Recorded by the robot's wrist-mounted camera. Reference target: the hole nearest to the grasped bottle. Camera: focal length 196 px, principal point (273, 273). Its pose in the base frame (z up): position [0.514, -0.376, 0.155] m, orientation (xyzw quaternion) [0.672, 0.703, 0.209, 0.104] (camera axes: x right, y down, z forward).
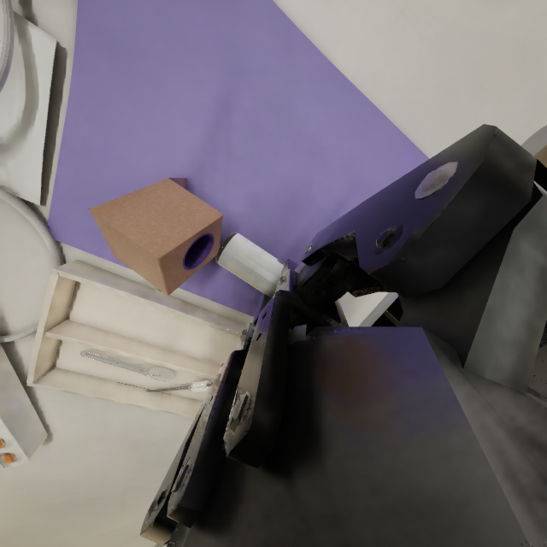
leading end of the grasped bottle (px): (225, 246)
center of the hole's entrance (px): (199, 251)
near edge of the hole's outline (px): (190, 247)
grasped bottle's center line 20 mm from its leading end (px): (250, 263)
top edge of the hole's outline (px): (211, 236)
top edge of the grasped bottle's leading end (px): (235, 231)
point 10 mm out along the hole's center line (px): (210, 259)
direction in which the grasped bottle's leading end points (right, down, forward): [-0.83, -0.55, -0.06]
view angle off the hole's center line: 65 degrees
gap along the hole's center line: 15.7 mm
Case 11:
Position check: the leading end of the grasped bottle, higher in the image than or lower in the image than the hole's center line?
higher
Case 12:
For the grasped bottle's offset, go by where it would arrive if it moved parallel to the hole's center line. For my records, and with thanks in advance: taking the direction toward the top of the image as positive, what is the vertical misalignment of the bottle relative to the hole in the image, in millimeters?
+12.8 mm
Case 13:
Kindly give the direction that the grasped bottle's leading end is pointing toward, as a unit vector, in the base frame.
[-0.46, -0.84, -0.30]
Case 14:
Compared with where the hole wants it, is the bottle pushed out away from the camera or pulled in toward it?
Pulled in
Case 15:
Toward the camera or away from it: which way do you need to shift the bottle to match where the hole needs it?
Away
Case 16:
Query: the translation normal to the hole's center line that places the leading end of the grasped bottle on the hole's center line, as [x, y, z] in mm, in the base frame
[13.9, -5.8, -2.4]
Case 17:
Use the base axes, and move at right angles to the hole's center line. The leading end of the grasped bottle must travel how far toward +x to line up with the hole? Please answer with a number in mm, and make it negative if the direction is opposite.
13.9
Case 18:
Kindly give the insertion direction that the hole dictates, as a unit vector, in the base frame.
[-0.41, -0.81, -0.43]
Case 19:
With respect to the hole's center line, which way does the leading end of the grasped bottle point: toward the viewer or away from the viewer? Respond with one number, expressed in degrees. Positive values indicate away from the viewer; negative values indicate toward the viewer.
-8
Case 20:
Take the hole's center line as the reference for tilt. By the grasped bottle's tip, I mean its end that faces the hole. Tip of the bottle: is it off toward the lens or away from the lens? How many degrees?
Toward the lens, 8°
